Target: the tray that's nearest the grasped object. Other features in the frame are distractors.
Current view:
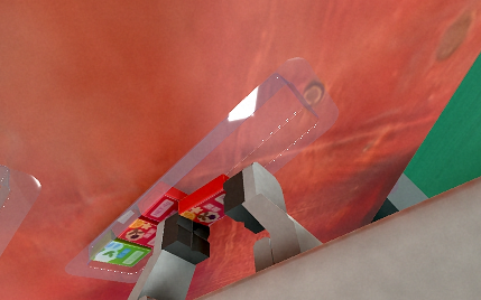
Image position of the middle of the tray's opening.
[196, 197]

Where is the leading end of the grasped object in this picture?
[212, 194]

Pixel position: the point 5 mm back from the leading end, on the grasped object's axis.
[214, 204]

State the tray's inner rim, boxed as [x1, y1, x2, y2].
[85, 80, 321, 274]

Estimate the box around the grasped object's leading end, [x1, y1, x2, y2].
[176, 171, 248, 213]

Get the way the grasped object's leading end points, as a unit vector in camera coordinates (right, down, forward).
[-0.14, -0.78, 0.61]

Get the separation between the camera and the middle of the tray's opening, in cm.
13.5 cm

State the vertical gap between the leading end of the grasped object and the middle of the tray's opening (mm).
6.2

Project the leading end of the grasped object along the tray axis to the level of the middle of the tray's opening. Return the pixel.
[208, 184]

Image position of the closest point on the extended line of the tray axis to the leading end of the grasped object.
[200, 207]

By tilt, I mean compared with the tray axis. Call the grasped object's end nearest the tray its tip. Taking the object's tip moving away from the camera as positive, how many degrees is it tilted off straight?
-3.5°

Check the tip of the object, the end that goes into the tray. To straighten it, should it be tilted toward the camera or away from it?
Away from it

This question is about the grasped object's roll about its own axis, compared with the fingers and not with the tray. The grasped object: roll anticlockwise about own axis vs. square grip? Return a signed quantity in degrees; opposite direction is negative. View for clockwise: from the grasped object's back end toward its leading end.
-1.4

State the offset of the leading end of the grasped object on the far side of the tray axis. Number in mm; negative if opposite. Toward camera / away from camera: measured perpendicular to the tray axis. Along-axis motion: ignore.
-5.5

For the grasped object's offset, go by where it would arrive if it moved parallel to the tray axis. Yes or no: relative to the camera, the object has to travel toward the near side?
No

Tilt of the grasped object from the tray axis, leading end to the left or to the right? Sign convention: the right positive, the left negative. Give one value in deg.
12.2

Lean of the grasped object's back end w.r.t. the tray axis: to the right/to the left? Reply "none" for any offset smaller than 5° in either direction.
left
